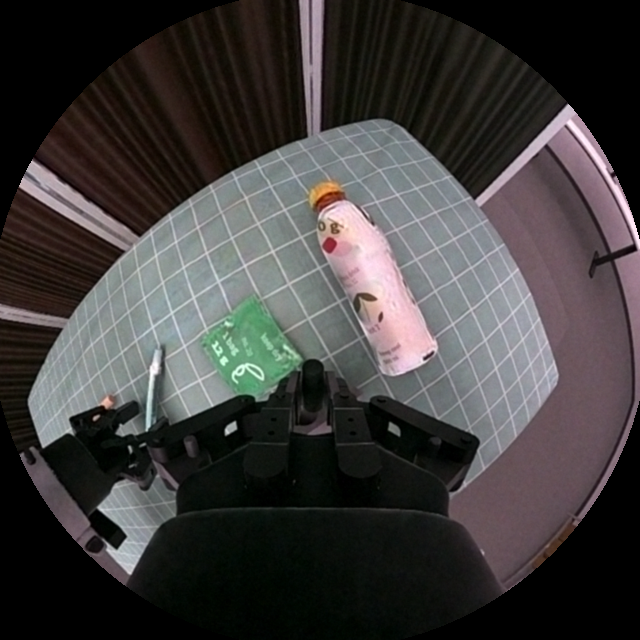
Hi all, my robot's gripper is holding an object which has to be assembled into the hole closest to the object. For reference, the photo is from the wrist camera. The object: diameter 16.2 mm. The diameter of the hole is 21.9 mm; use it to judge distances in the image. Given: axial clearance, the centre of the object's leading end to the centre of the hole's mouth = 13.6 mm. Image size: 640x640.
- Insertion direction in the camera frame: [0.02, 0.90, 0.43]
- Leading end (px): x=313, y=403
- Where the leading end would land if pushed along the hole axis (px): x=313, y=415

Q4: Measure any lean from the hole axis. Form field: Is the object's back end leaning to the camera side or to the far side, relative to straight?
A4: The back end leans 10° to the camera side.

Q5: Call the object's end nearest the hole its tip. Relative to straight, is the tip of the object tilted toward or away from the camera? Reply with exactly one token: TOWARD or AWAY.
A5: AWAY
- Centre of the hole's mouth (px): x=303, y=415
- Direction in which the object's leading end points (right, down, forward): [-0.02, 0.82, 0.57]
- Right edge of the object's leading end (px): x=323, y=402
